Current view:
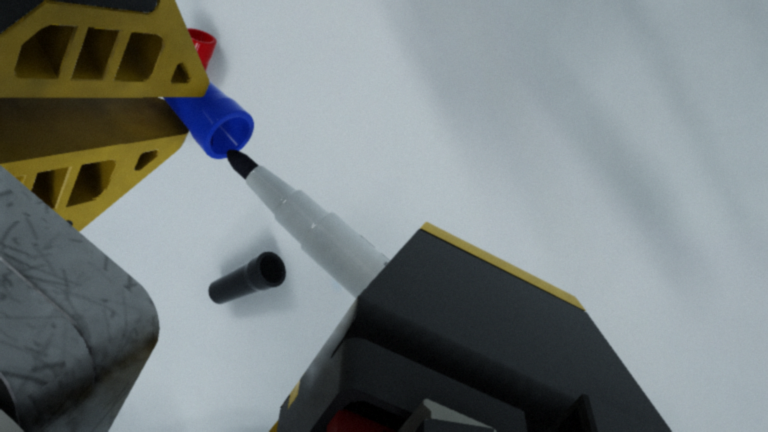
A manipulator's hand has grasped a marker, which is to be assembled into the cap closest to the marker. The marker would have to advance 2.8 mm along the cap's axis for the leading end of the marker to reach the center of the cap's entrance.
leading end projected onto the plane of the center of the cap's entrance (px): [221, 144]
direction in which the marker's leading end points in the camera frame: [-0.74, -0.64, 0.21]
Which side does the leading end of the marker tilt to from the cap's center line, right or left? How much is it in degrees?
left, 5°
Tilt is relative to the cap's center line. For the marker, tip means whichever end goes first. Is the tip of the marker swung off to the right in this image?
No.
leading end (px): [228, 151]
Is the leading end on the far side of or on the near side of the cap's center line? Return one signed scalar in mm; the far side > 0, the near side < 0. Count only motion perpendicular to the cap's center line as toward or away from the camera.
0.1
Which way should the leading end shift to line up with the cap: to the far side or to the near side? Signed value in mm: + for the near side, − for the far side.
0.1
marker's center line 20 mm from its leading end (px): [289, 205]
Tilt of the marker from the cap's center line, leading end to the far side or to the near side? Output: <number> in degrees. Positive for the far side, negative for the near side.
-14
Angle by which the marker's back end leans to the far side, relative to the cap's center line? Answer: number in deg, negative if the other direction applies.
14
